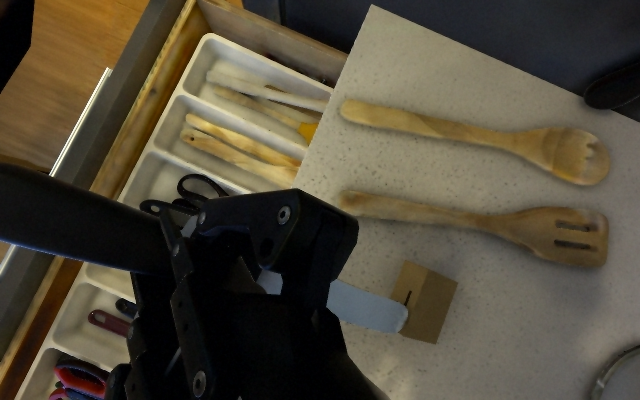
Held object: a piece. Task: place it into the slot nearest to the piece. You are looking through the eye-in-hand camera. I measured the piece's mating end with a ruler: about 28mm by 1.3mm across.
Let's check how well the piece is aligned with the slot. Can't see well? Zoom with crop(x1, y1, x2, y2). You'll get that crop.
crop(320, 260, 450, 390)
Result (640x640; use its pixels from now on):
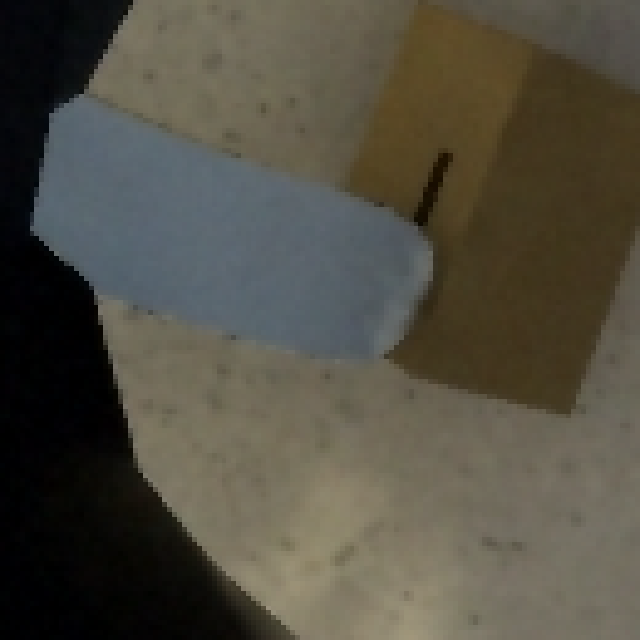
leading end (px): [422, 302]
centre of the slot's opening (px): [417, 228]
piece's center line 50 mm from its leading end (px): [224, 245]
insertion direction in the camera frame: [0.76, 0.39, 0.53]
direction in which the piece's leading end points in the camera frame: [0.76, 0.38, 0.52]
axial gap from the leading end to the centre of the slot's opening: 0 mm
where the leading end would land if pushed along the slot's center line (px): [423, 302]
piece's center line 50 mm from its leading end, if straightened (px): [226, 244]

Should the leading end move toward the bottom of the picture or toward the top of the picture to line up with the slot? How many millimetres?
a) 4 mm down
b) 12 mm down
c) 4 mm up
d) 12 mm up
d

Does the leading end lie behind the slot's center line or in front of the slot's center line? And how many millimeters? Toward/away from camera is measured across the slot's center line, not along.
in front, 5 mm

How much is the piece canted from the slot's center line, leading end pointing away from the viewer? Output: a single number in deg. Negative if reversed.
0

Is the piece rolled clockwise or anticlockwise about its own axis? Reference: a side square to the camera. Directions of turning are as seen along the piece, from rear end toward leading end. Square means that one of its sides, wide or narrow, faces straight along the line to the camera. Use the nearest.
clockwise

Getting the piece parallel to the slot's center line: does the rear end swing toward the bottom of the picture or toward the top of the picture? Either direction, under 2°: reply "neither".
neither
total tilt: 0°
